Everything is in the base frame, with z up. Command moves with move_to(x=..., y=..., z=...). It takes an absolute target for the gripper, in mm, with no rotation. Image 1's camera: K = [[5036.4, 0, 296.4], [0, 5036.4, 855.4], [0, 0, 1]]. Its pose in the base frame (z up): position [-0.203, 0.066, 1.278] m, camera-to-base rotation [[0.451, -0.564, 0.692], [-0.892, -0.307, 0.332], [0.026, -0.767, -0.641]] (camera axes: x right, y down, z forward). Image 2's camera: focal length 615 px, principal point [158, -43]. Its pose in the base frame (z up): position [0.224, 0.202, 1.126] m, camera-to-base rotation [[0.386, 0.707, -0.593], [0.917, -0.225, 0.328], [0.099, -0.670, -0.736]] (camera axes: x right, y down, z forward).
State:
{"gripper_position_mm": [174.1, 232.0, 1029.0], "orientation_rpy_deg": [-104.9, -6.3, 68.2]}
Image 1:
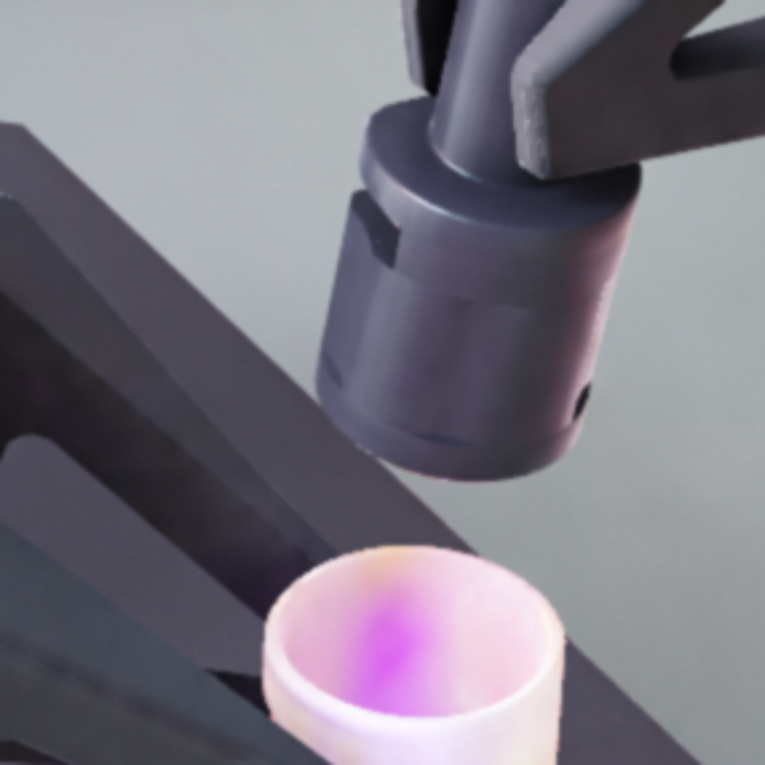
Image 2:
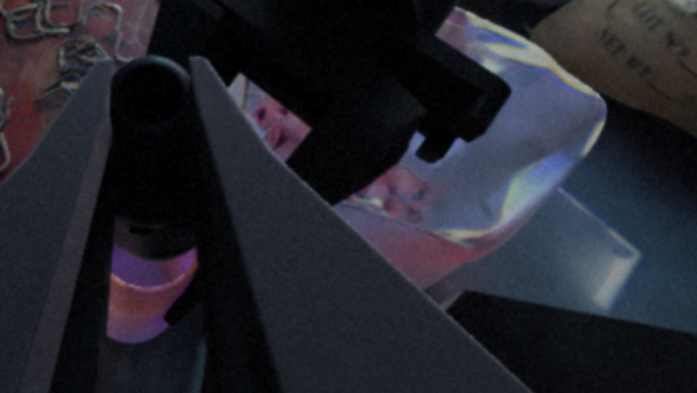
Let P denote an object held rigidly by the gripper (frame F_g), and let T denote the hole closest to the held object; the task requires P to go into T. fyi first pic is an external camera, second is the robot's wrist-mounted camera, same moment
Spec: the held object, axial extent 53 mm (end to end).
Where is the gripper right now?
[174.1, 232.0, 1029.0]
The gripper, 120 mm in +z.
move_to(x=174.1, y=232.0, z=1149.0)
